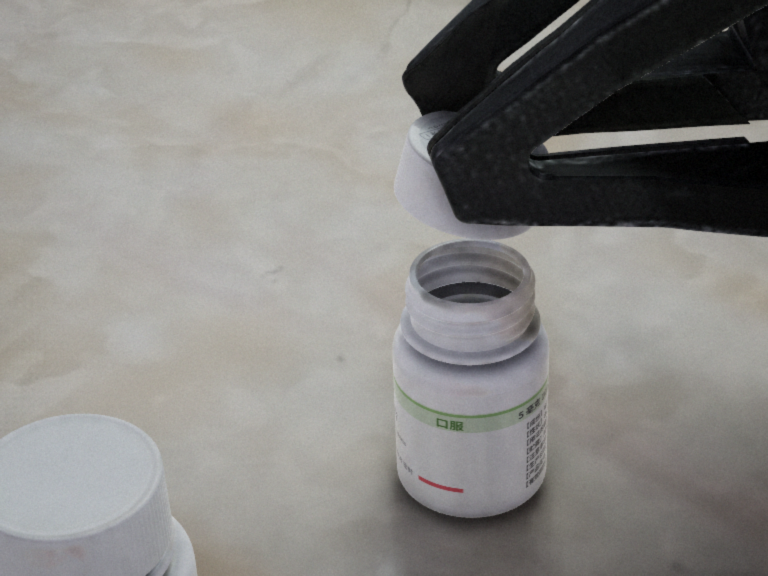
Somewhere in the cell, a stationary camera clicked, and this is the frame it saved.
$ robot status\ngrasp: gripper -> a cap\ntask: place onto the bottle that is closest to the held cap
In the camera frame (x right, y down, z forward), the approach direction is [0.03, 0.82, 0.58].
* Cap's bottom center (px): (466, 200)
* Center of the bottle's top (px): (470, 270)
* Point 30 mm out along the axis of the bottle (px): (469, 125)
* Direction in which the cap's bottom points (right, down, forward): [-0.17, 0.82, 0.54]
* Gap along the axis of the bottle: 13.5 mm
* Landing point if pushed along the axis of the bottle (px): (466, 263)
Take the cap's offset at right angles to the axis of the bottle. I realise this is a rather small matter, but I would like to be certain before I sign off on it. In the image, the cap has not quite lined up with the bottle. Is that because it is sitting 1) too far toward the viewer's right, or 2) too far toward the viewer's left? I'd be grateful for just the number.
2
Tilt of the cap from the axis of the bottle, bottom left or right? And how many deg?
Left, 12°
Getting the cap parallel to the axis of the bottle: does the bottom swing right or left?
Right
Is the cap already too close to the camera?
No
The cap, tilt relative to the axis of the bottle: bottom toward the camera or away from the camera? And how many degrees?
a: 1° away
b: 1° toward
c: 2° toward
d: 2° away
c
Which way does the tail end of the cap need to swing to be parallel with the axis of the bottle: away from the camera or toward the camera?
Toward
